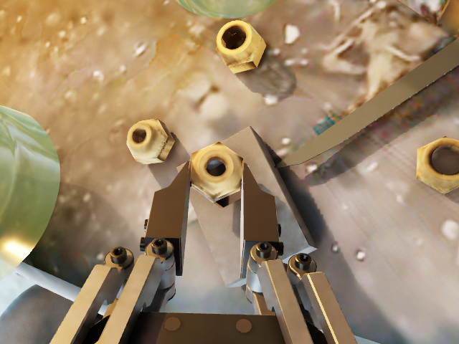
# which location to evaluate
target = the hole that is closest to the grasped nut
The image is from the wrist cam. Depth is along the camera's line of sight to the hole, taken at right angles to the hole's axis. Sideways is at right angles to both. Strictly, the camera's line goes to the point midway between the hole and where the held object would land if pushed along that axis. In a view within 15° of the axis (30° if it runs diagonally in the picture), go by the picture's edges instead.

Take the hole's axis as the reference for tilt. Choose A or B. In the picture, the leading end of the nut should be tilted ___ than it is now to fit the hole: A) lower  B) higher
B
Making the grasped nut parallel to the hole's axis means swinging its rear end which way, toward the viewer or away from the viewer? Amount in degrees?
away, 18°
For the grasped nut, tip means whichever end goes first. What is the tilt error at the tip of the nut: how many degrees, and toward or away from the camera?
18° away from the camera
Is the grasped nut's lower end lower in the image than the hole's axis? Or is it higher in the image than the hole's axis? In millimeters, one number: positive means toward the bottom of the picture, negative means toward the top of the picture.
-0.1
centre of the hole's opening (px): (224, 179)
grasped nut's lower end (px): (216, 174)
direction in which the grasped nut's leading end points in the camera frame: [-0.03, 0.21, 0.98]
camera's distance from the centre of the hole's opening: 22.3 cm
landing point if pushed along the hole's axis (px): (223, 179)
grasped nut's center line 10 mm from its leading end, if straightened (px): (208, 170)
